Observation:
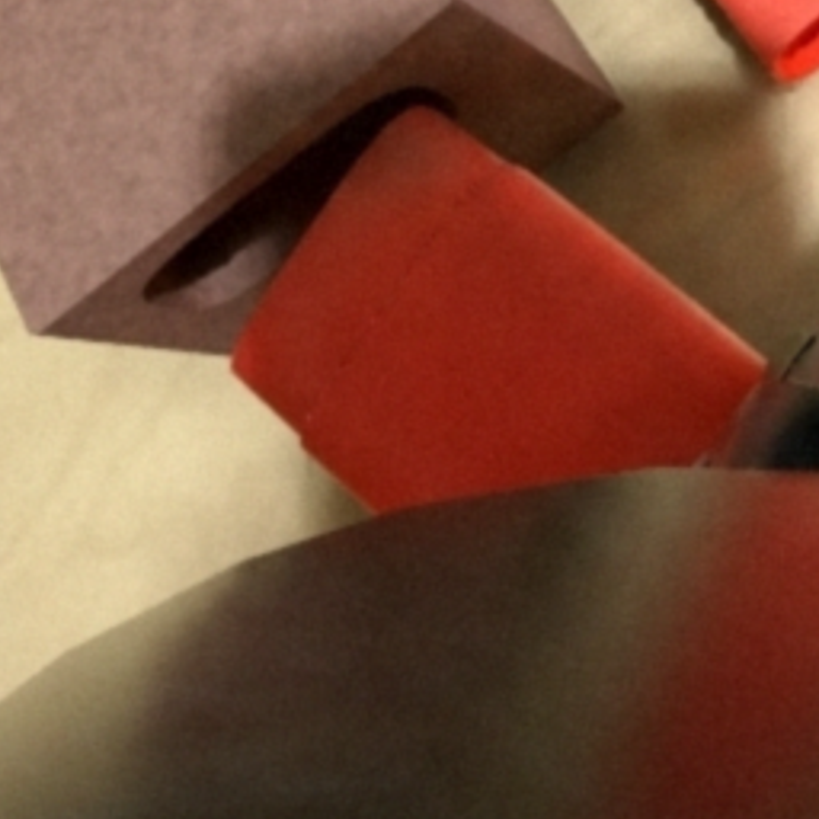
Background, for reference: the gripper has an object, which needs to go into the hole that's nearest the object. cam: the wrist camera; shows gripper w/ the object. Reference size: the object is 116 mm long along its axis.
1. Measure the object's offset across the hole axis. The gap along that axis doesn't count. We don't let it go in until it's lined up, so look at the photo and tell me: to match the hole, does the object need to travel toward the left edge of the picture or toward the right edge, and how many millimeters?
Toward the left edge, 1.5 mm
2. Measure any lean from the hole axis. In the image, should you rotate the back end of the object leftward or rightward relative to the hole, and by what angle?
Leftward, 18.5°
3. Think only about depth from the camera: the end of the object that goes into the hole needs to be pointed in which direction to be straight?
Toward the camera
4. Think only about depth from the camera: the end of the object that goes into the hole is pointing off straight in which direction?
Away from the camera
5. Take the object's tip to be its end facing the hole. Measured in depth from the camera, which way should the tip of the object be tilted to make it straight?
Toward the camera
